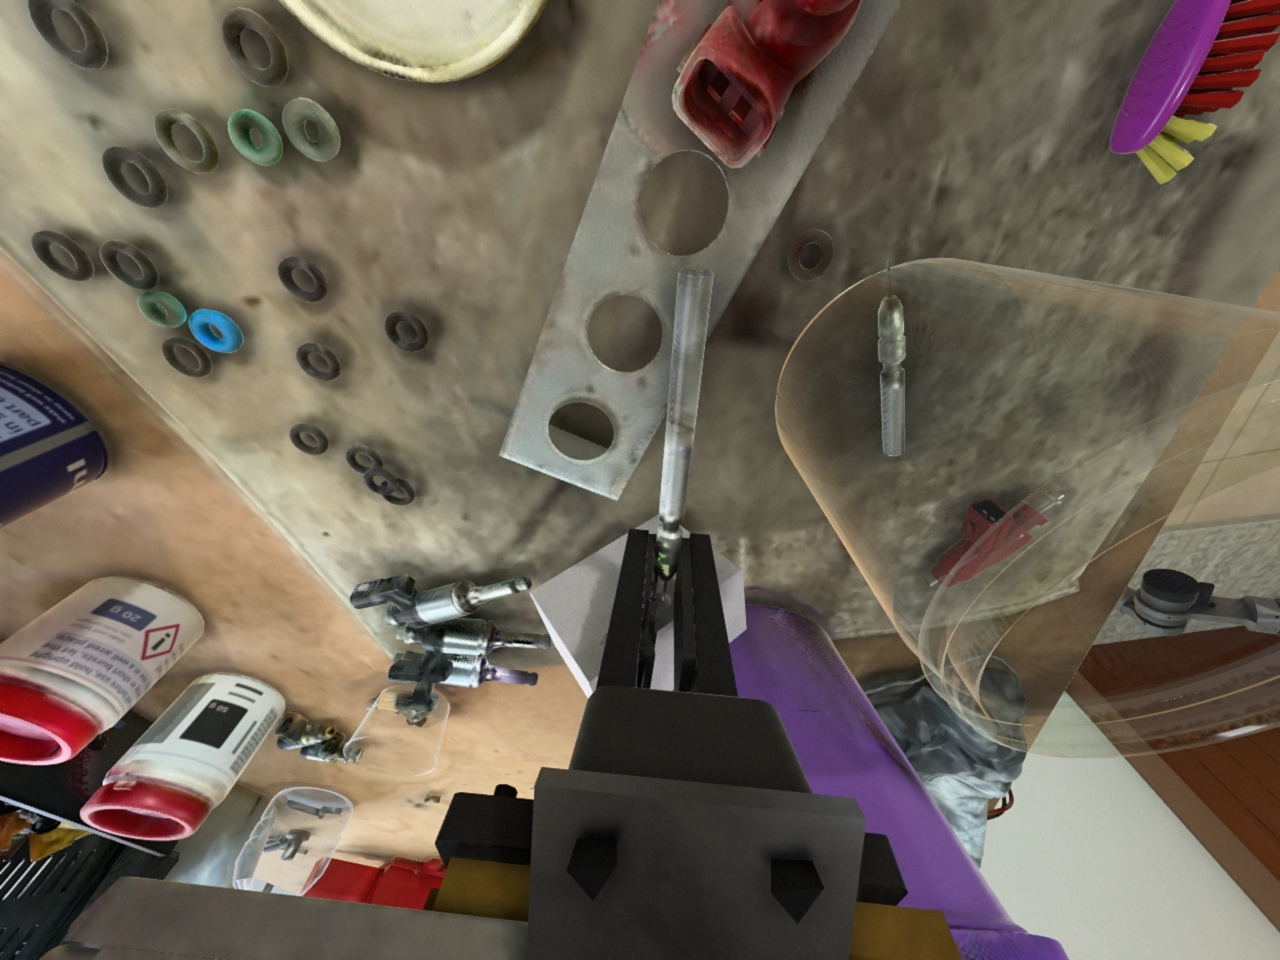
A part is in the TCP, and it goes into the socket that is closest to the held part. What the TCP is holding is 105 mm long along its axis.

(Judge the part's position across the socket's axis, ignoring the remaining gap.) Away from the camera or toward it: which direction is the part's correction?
Away from the camera.

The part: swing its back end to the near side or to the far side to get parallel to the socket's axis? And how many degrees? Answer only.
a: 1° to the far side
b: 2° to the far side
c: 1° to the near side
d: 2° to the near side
b

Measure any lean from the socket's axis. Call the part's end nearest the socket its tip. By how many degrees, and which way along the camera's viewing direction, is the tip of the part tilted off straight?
2° away from the camera

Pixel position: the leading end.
[663, 601]

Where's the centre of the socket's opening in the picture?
[660, 602]

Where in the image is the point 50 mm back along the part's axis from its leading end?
[675, 484]

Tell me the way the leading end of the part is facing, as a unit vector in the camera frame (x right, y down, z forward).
[-0.04, 0.83, 0.56]

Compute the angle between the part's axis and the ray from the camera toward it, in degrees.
40°

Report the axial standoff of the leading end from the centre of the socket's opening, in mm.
3.0 mm

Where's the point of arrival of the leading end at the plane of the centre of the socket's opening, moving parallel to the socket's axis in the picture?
[664, 606]

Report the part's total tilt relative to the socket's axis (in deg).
13°
